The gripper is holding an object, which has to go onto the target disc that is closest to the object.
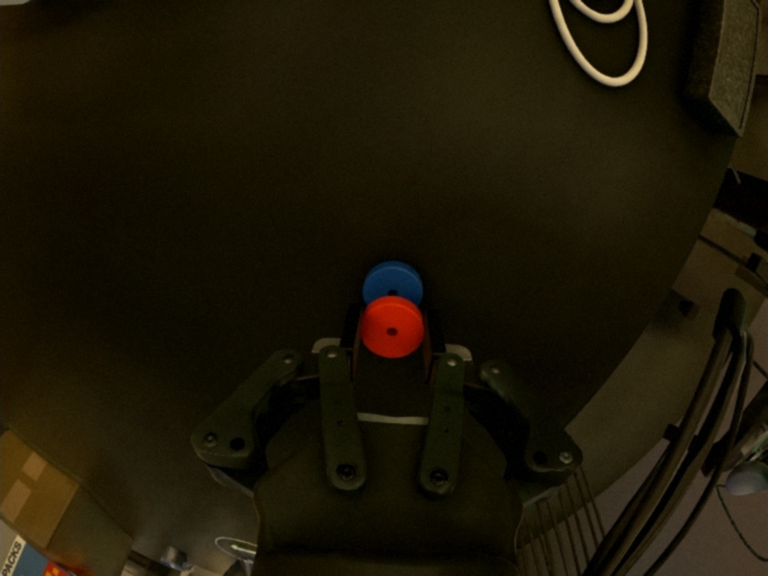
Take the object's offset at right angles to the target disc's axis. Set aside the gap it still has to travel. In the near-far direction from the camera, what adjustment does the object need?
Move it nearer the camera.
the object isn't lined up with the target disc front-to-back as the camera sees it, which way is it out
back, away from the camera
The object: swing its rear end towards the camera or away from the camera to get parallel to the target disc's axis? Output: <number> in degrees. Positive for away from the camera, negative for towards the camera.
2
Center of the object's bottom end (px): [392, 322]
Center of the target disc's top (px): [392, 294]
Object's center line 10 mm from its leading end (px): [392, 332]
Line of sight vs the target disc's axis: 29°
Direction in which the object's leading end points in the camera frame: [0.03, -0.44, 0.90]
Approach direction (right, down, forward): [0.03, -0.47, 0.88]
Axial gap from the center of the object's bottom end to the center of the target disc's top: 15.4 mm
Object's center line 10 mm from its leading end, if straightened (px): [392, 333]
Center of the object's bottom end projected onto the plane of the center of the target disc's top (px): [392, 308]
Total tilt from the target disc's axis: 2°
